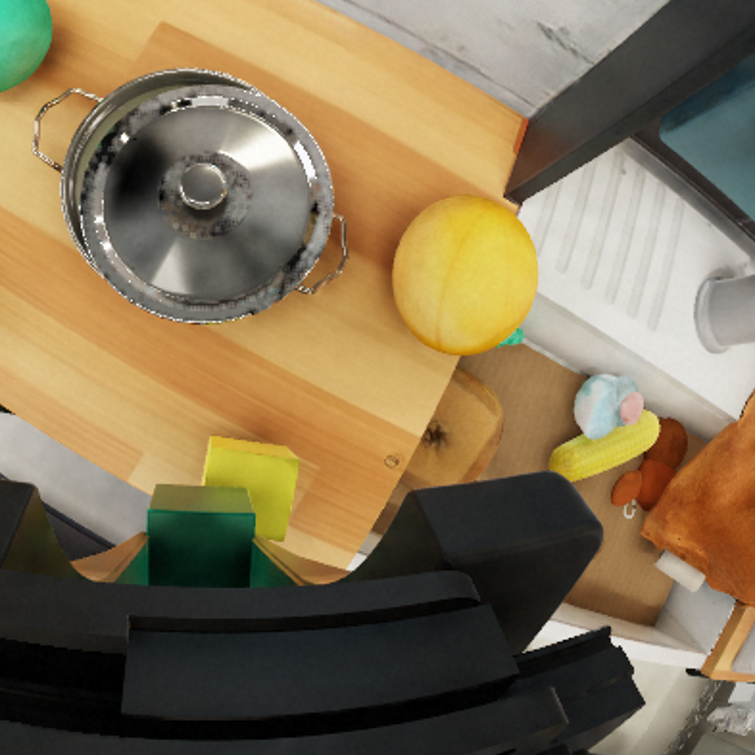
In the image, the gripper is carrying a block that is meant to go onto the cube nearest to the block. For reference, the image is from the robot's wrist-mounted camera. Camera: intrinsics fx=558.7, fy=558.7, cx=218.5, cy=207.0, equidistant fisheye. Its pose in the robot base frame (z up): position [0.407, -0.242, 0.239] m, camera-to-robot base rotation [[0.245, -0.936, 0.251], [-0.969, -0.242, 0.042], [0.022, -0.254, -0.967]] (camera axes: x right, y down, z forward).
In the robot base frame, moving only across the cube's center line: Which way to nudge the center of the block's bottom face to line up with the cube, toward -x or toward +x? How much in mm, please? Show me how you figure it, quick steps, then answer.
Move to the right ≈ 16.6 mm, along [0.34, -0.94, 0.00]
Move away from the viewer ≈ -7.7 mm, along [-0.94, -0.34, 0.00]
x: 16.6 × 0.34 + -7.7 × -0.94 = 12.9 mm
Answer: +x, 12.9 mm
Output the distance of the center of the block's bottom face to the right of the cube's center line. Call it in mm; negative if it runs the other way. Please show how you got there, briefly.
Leading end at (199, 526), cube at (248, 496)
Gap along the axis ≈ 4.0 mm
Pushed straight on, it lands at (199, 523)
Its miss has a component of 51.2 px to the left
Scale that way ≈ 3.1 px/mm
Offset = 51.2 / 3.1 = 16.5 mm
Answer: -16.5
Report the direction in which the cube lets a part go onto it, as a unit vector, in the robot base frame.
[0.00, 0.00, -1.00]
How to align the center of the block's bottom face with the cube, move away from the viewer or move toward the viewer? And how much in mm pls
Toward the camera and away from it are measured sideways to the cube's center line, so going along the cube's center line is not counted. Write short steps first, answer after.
Leading end at (199, 526), cube at (248, 496)
Gap along the axis ≈ 4.0 mm
Pushed straight on, it lands at (199, 523)
Its miss has a component of 21.6 px away from the viewer
Scale that way ≈ 2.83 px/mm
Offset = 21.6 / 2.83 = 7.6 mm
Answer: Toward, 7.6 mm
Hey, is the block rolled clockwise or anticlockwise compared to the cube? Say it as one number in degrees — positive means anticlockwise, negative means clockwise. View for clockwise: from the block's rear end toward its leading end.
7
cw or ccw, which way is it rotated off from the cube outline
ccw
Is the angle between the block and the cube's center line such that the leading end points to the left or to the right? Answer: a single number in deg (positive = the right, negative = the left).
0
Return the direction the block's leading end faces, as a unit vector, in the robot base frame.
[0.02, 0.02, -1.00]
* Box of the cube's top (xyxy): [195, 446, 301, 543]
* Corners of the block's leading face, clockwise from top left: (155, 482), (247, 486), (243, 567), (153, 564)
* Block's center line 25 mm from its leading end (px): (199, 555)
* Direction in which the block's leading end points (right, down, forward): [-0.03, 0.23, 0.97]
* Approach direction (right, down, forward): [-0.02, 0.25, 0.97]
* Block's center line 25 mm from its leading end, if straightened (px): (198, 553)
